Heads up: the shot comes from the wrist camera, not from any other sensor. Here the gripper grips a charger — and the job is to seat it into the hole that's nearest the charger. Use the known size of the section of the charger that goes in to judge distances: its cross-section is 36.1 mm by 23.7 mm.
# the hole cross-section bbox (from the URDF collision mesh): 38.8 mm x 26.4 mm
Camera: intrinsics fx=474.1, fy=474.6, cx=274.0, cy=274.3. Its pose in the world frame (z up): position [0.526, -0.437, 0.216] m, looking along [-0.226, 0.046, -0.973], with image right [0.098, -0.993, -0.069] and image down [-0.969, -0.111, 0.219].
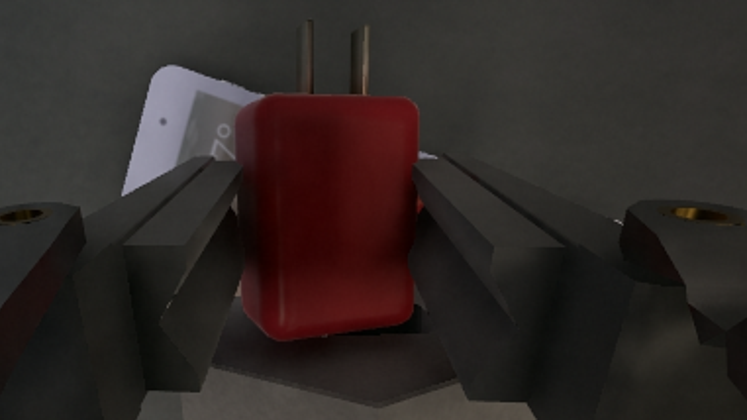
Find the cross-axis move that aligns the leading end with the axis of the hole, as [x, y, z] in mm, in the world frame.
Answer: [1.2, -7.6, -13.3]

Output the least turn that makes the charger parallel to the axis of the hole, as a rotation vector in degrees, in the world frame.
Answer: [0, 0, 2]

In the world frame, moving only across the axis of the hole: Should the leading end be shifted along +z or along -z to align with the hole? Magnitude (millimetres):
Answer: -z, 13 mm

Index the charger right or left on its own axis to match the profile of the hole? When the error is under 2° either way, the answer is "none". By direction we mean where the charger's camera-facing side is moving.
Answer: left

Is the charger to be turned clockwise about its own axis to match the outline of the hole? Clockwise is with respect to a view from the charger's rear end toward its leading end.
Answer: yes

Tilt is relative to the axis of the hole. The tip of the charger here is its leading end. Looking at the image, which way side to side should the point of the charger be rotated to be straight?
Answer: Right

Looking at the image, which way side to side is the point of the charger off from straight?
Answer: Left

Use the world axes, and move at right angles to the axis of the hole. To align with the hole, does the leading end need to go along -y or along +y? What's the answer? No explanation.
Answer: -y

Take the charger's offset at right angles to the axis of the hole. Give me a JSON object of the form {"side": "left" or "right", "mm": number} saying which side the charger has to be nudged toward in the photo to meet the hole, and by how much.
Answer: {"side": "right", "mm": 7}

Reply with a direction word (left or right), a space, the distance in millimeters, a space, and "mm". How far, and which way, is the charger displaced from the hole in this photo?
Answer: left 7 mm

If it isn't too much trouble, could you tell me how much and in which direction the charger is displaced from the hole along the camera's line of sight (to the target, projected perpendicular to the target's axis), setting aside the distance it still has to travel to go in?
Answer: 14 mm toward the camera

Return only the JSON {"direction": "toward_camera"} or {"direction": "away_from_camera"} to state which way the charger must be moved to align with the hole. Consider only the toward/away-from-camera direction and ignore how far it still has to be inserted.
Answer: {"direction": "away_from_camera"}

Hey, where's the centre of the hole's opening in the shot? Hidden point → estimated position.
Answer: (353, 317)

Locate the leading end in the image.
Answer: (325, 322)

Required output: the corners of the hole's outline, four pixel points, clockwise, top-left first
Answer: (282, 305), (418, 301), (443, 332), (276, 337)

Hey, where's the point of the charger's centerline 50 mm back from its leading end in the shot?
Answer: (324, 95)

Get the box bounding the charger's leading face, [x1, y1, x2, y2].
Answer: [244, 302, 413, 347]

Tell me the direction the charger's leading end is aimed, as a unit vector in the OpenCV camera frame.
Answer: [0.03, 0.98, 0.22]

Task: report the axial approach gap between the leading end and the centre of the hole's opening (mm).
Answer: 3 mm

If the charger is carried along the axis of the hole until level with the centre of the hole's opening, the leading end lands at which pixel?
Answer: (325, 336)

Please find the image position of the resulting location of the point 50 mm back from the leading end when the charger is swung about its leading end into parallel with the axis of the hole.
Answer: (317, 95)

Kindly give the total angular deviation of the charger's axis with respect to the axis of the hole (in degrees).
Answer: 1.7°
